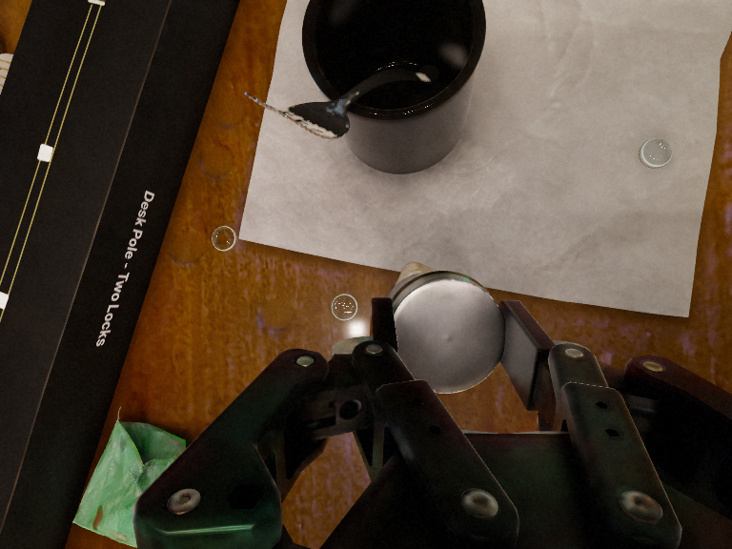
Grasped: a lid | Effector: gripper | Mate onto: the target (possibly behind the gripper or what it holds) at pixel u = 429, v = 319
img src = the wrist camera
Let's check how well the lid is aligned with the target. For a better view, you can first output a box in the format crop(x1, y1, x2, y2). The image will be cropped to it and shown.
crop(370, 240, 580, 450)
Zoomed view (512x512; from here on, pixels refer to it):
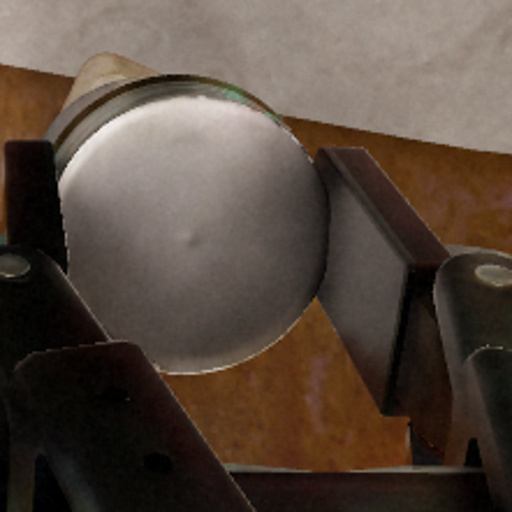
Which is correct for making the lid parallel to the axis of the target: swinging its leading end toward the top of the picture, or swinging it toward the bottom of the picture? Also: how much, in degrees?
Down, 13 degrees
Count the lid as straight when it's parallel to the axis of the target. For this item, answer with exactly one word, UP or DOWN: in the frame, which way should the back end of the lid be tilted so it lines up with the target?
UP
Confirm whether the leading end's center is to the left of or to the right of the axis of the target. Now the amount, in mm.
Right, 4 mm
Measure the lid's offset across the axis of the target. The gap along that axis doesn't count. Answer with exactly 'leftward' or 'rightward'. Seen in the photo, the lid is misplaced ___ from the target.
rightward
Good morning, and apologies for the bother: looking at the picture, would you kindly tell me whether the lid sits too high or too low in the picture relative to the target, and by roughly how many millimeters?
Too low, by 2 mm
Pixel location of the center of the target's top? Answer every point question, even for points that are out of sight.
x=145, y=194
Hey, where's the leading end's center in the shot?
x=173, y=213
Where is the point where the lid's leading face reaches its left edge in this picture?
x=32, y=218
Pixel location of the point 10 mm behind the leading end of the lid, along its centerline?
x=185, y=233
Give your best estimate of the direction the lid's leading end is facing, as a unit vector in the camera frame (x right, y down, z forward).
[-0.02, -0.17, 0.99]
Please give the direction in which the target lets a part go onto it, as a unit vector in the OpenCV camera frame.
[0.12, 0.06, 0.99]
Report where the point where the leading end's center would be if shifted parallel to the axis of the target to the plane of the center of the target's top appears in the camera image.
x=169, y=208
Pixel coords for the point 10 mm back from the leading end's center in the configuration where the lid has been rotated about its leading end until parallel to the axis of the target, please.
x=176, y=217
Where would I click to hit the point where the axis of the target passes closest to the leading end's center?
x=147, y=199
